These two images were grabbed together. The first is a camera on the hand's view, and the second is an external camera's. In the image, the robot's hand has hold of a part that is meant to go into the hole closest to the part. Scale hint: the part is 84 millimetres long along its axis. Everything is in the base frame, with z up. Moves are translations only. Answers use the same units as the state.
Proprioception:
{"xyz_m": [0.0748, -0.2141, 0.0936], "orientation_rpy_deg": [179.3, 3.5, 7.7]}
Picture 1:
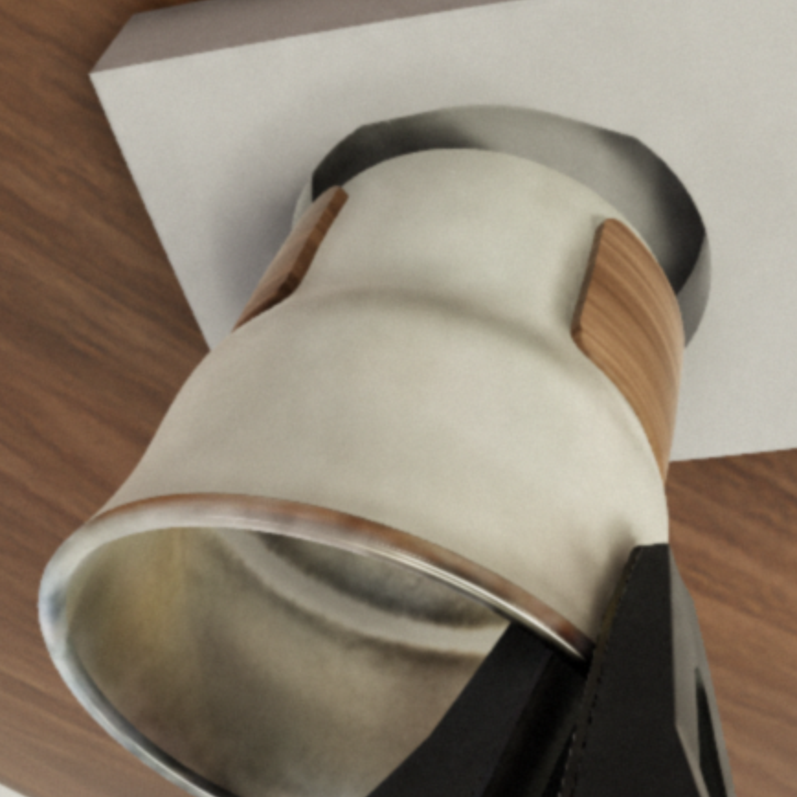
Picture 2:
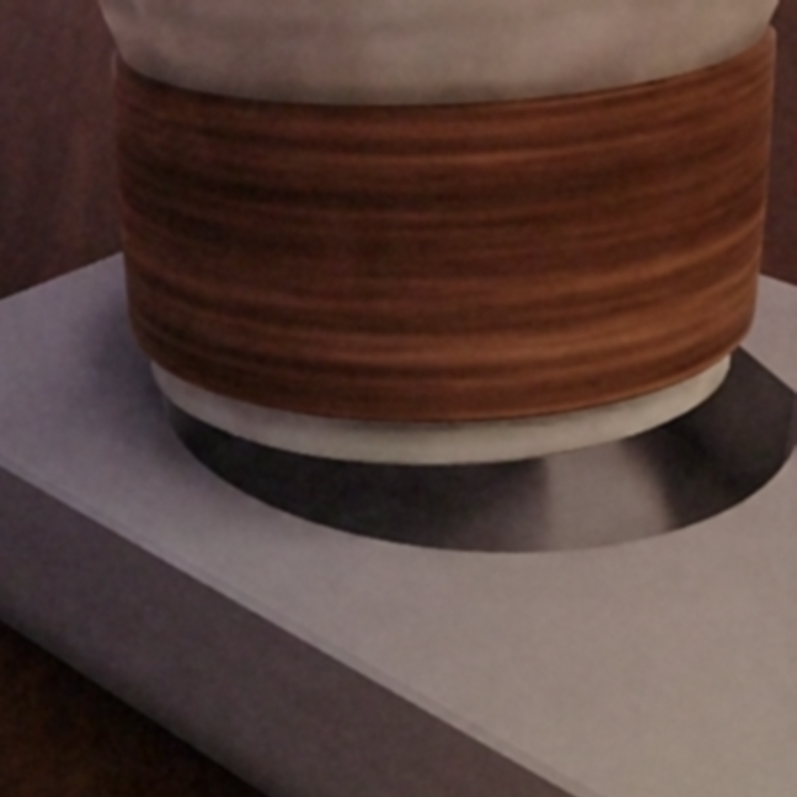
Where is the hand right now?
[0.0748, -0.2141, 0.0936]
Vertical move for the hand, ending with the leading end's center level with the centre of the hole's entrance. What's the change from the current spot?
[0.0000, 0.0000, -0.0038]
